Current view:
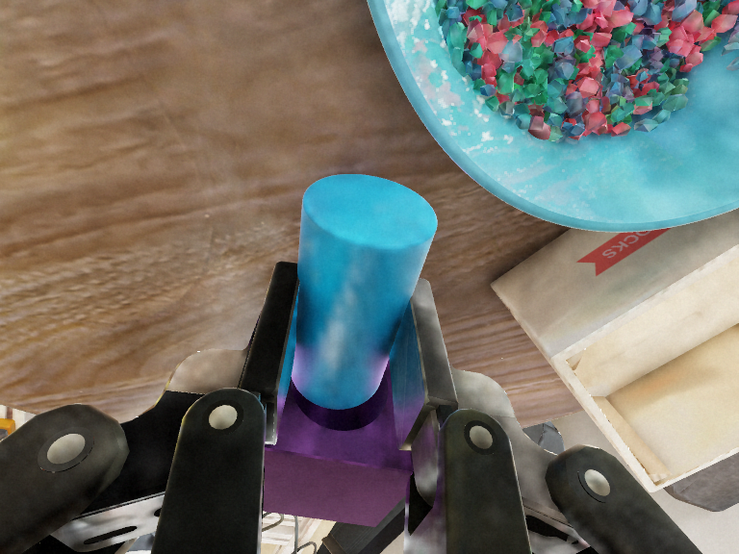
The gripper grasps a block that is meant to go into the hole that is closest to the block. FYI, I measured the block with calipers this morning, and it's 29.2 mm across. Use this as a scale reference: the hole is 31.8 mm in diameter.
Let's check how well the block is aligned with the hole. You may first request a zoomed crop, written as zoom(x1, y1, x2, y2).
zoom(140, 130, 520, 510)
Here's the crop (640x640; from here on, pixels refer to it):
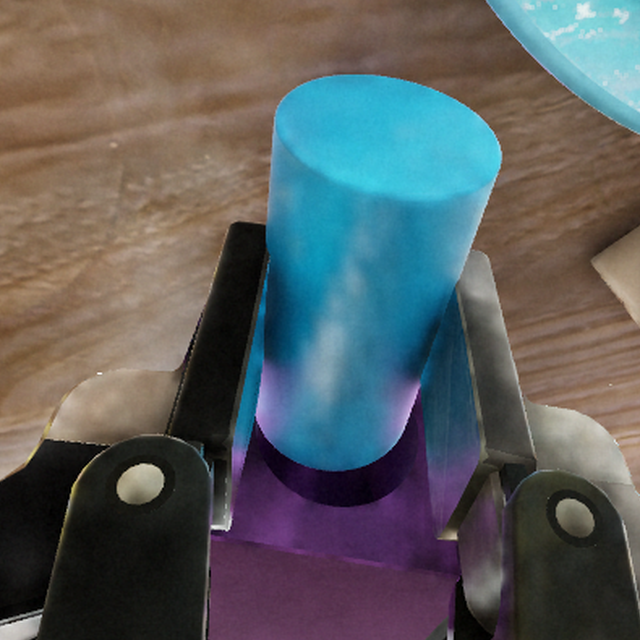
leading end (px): (332, 400)
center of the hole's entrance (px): (339, 425)
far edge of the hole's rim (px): (360, 363)
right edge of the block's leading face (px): (405, 423)
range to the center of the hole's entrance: 12.3 cm
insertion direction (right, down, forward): [-0.25, 0.72, 0.65]
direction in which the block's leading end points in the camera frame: [-0.18, 0.74, 0.64]
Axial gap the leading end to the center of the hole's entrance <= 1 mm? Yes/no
no
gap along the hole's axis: 4.5 mm
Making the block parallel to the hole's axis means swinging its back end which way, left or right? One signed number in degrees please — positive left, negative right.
-4
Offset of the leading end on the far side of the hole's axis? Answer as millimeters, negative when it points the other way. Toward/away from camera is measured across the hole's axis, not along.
1.5
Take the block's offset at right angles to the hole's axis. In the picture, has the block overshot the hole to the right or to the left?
It has overshot to the left.
